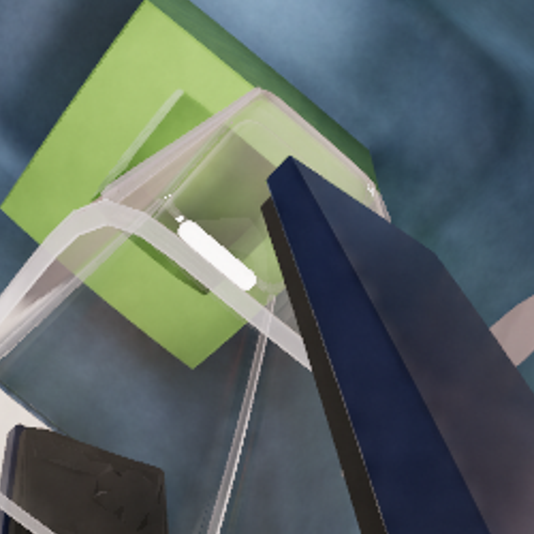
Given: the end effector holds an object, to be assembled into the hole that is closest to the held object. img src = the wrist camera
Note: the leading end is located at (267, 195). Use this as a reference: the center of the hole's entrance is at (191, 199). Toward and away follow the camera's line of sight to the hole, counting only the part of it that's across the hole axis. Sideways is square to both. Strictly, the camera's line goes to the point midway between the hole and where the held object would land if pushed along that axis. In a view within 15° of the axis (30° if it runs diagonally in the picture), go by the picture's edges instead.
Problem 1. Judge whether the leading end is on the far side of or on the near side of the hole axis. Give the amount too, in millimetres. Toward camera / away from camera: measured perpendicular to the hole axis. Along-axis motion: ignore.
13.4 mm to the near side
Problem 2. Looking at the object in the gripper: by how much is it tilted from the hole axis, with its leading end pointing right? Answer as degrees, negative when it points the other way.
1
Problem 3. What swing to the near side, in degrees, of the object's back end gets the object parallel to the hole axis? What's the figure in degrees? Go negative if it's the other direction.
-1
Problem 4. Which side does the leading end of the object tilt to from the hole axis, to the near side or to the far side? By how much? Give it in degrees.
1° to the far side
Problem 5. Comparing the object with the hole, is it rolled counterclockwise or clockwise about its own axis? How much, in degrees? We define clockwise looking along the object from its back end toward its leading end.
1° clockwise
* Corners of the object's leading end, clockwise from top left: (258, 78), (385, 190), (273, 298), (155, 197)
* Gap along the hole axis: 7.4 mm
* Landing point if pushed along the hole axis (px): (270, 185)
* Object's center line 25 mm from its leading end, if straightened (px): (254, 238)
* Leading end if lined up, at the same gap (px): (184, 210)
